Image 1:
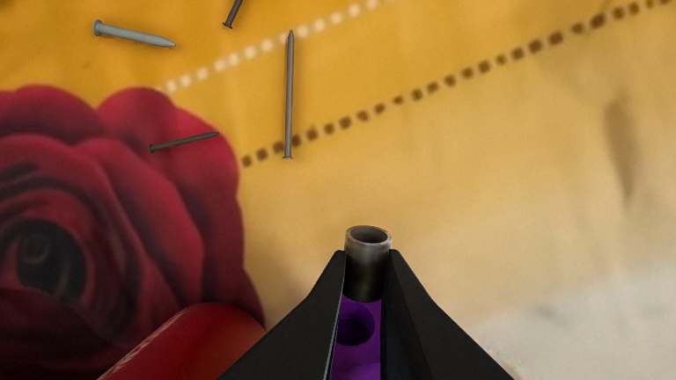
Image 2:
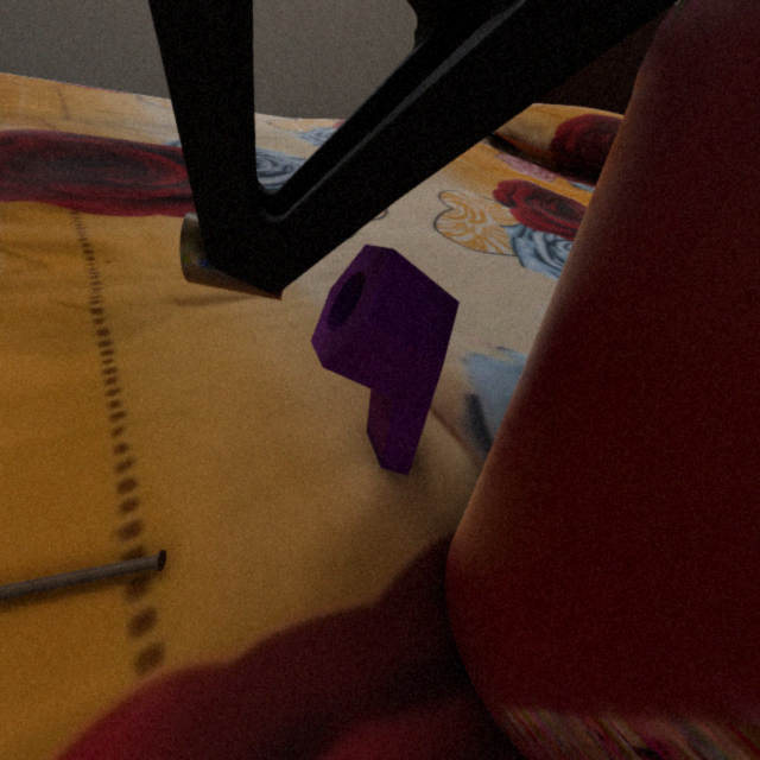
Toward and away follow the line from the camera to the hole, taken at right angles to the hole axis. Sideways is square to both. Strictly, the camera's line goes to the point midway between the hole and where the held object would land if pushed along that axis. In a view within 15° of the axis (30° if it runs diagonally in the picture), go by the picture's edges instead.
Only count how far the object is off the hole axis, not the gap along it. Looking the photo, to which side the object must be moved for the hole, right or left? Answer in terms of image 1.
Left
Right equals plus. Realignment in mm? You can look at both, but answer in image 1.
-3 mm
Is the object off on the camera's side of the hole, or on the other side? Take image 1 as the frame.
the other side
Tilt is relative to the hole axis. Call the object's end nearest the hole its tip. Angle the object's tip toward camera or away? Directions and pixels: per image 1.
away
